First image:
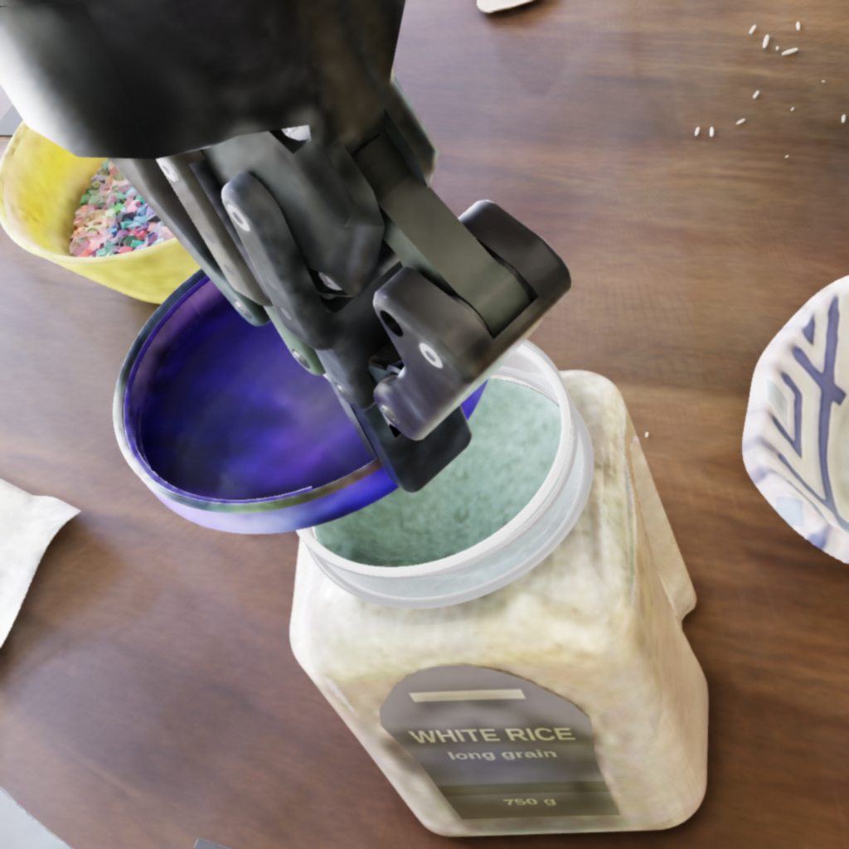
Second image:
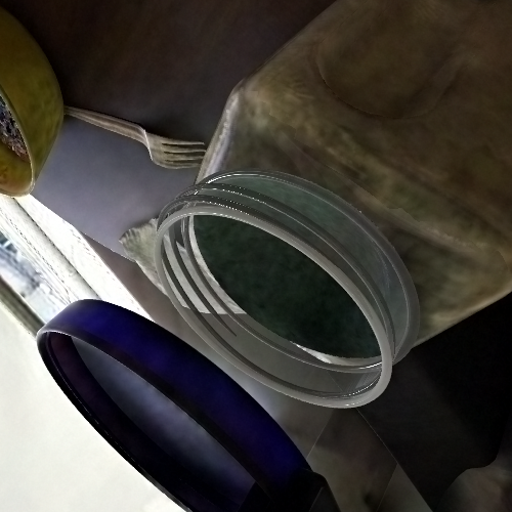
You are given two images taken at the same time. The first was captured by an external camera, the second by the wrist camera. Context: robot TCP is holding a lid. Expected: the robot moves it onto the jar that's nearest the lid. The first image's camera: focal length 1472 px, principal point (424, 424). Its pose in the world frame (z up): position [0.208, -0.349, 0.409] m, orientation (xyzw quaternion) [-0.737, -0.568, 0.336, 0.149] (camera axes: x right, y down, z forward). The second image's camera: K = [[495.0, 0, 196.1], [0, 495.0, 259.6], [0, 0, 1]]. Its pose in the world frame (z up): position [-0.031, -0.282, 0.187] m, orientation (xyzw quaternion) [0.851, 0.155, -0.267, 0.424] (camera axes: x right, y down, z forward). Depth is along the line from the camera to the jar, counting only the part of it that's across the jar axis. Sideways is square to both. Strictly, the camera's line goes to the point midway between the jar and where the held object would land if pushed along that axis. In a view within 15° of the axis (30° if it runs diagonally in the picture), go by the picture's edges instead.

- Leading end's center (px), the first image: (312, 380)
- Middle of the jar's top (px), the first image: (421, 443)
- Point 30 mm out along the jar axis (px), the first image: (383, 375)
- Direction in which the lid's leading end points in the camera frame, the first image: [0.32, 0.62, 0.72]
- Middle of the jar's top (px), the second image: (256, 318)
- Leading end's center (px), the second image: (183, 416)
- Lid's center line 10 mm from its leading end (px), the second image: (162, 442)
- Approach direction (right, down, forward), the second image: [0.59, -0.64, 0.50]
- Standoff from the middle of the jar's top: 33.2 mm
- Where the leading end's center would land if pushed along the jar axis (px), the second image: (240, 339)
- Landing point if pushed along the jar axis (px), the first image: (358, 455)
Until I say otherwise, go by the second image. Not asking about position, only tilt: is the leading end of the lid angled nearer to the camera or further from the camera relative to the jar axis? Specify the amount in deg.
0.3° further
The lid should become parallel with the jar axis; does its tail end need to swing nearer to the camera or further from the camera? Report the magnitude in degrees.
0.3° further
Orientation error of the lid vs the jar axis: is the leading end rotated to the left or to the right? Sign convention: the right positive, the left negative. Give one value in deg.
+1.0
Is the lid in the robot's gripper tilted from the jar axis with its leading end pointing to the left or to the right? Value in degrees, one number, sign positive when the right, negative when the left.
+1.0
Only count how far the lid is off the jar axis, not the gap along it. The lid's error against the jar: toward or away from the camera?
Away
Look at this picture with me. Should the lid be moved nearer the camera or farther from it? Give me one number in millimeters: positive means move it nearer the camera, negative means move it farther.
+18.7 mm
